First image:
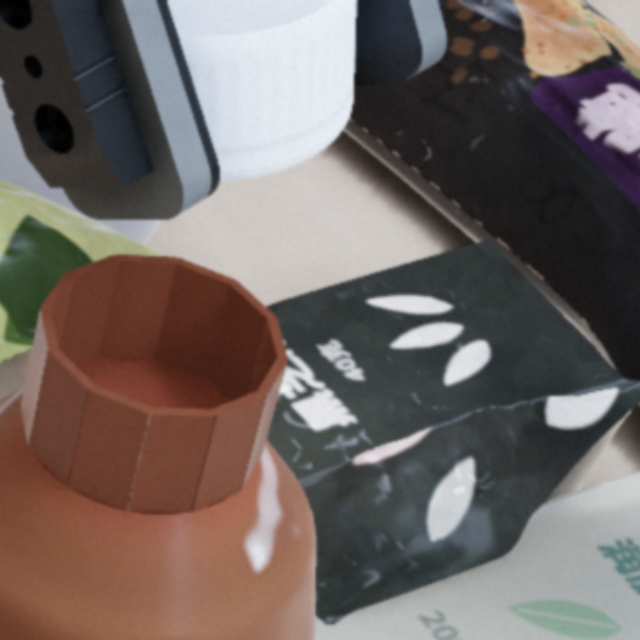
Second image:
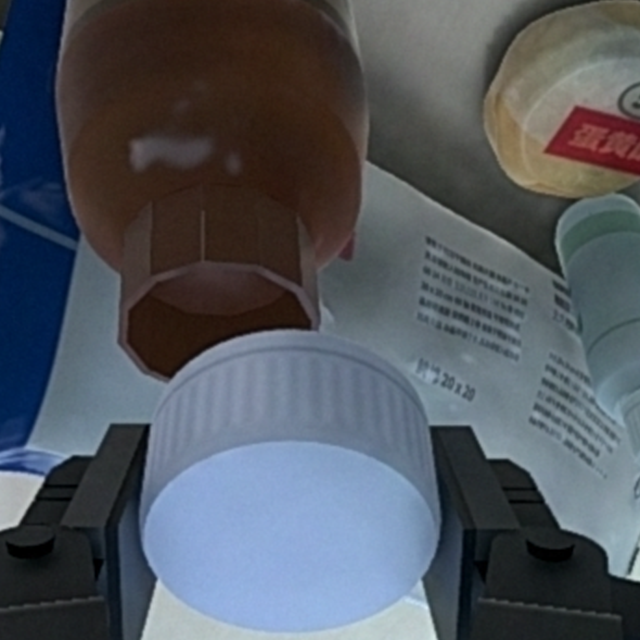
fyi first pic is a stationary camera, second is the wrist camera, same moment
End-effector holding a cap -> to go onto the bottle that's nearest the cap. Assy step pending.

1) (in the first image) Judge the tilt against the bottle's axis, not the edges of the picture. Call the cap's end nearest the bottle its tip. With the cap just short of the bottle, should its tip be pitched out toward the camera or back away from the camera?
Back away from the camera
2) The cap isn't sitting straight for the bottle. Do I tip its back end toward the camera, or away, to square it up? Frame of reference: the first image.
Toward
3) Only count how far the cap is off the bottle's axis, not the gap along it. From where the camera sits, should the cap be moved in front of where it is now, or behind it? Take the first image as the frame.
in front
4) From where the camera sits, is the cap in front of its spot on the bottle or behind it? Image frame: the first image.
behind
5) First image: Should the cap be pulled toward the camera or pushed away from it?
pulled
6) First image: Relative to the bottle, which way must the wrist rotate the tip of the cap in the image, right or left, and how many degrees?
Left, 11 degrees
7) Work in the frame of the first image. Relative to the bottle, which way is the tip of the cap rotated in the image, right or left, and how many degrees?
Right, 11 degrees
